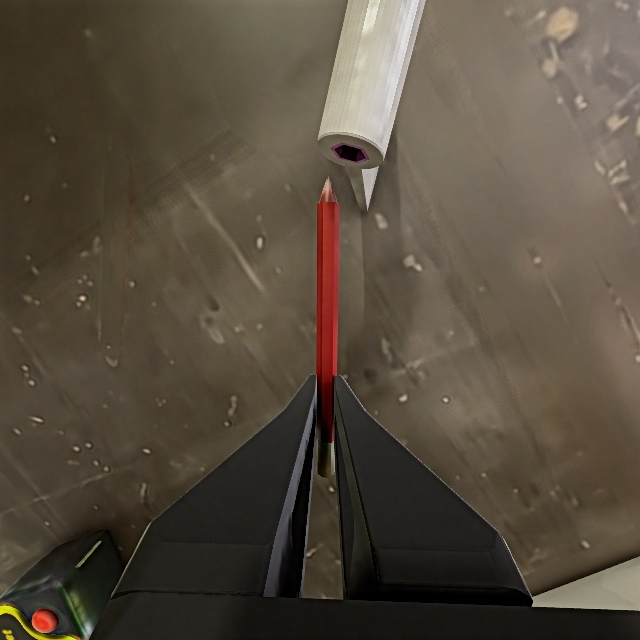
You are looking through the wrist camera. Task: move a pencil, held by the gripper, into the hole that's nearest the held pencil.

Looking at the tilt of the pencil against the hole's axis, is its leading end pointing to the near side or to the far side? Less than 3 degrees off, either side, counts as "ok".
ok
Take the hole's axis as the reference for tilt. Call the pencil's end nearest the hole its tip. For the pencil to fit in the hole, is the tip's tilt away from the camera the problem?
Yes
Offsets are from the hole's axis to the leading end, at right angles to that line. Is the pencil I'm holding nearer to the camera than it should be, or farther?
It's farther than it should be.
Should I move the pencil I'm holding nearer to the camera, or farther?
I should move it nearer.
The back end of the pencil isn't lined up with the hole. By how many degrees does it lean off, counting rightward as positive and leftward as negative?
+13°
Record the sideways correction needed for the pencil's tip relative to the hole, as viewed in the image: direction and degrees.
Right, 13°
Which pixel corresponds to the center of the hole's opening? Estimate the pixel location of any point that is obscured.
(350, 153)
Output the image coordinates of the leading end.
(328, 176)
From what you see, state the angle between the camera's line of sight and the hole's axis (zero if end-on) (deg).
67
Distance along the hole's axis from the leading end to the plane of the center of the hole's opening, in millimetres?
3 mm
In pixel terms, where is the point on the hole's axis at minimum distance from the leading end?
(347, 162)
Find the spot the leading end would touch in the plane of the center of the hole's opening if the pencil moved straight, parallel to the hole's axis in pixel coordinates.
(330, 168)
